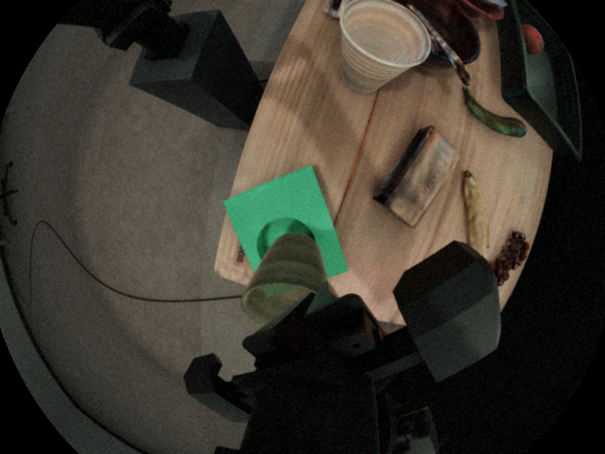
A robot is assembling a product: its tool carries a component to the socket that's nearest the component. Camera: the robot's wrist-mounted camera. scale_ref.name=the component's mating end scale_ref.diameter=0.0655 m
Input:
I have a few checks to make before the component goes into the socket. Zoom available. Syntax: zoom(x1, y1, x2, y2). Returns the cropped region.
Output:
zoom(250, 190, 380, 320)
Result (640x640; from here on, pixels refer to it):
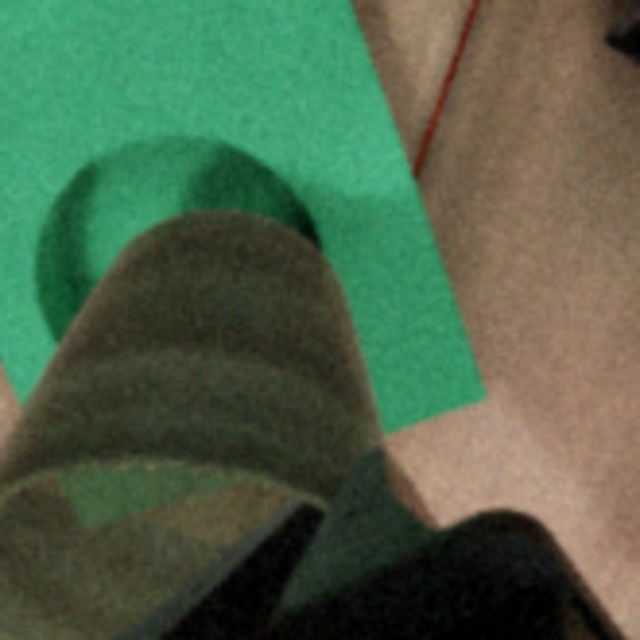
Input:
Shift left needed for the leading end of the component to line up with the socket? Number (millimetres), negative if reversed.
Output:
11.8
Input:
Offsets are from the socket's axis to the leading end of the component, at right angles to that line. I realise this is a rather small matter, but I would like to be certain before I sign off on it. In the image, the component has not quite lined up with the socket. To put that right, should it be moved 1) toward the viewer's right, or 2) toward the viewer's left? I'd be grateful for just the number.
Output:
2
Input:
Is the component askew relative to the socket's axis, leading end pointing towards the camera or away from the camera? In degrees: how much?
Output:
Towards, 22°
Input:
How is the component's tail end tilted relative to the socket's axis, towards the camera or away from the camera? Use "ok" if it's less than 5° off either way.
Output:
Away
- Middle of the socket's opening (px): [178, 280]
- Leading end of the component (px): [226, 300]
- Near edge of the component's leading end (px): [250, 209]
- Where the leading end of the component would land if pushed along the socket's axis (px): [228, 282]
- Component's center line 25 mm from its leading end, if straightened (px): [220, 341]
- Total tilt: 22°
